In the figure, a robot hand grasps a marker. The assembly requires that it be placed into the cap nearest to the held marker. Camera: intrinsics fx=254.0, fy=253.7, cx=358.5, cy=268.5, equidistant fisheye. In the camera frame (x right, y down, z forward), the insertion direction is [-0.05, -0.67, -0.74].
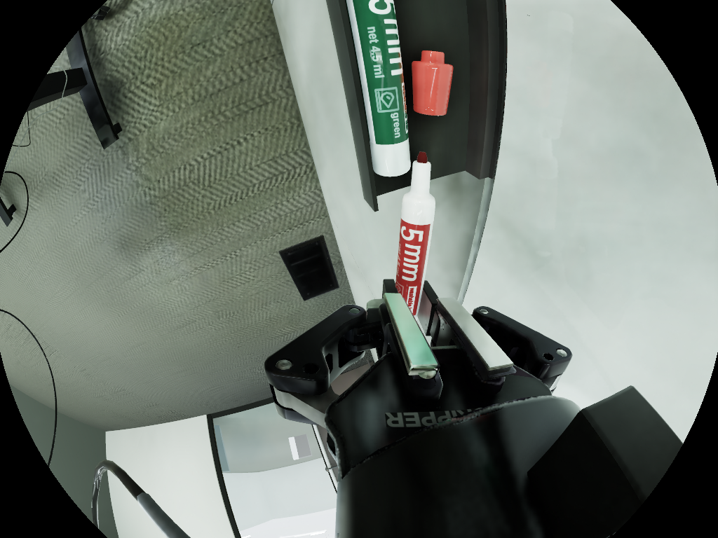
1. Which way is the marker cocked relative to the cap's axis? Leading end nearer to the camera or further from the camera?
further
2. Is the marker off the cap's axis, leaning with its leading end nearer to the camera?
no
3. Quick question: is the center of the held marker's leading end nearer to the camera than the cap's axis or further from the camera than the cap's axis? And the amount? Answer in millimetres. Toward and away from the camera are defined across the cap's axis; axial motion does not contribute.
Can't tell exactly from this view: somewhere between 10.0 mm nearer and 1.0 mm further. I'd look again from closer, or from another side.
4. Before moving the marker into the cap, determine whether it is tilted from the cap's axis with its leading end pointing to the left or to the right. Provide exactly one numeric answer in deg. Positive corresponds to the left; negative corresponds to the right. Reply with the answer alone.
1
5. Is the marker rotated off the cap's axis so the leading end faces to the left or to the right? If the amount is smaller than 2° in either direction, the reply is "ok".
ok
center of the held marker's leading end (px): (422, 151)
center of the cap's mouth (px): (429, 111)
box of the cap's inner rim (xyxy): [415, 108, 444, 115]
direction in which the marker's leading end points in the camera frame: [-0.02, -0.81, -0.58]
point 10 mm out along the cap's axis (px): (428, 131)
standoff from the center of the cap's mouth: 18.8 mm
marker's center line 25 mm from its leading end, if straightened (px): (418, 195)
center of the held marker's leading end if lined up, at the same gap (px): (427, 147)
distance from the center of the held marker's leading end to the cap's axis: 7.3 mm
